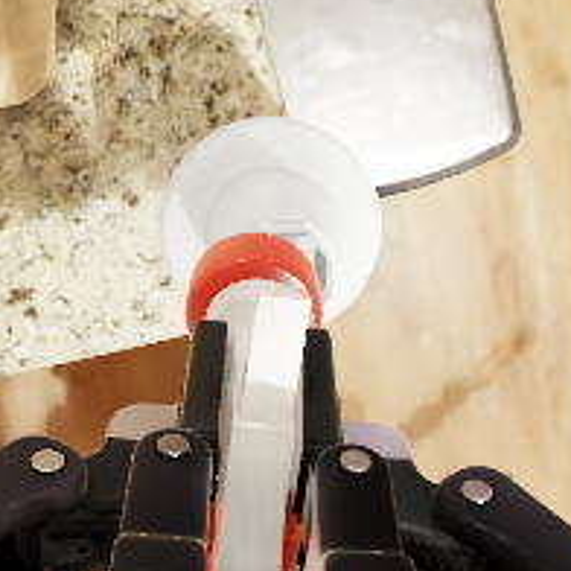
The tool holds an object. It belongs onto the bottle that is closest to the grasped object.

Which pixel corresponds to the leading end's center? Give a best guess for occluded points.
(253, 291)
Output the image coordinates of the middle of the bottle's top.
(288, 280)
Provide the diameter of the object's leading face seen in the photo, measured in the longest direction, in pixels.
130 px
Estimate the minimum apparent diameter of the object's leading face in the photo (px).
115 px
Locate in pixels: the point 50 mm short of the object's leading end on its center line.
(254, 406)
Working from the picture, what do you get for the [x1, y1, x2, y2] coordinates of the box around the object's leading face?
[188, 232, 318, 347]
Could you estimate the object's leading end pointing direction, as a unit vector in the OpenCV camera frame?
[-0.03, -0.26, 0.97]
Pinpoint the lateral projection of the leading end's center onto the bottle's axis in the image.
(290, 285)
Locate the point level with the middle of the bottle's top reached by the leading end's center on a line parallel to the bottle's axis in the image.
(253, 285)
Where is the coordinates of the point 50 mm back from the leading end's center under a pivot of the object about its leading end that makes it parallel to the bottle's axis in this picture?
(261, 354)
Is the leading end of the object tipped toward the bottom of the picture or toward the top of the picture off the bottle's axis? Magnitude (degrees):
Up, 13°
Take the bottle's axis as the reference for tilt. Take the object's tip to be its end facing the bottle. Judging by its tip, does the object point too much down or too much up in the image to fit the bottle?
up
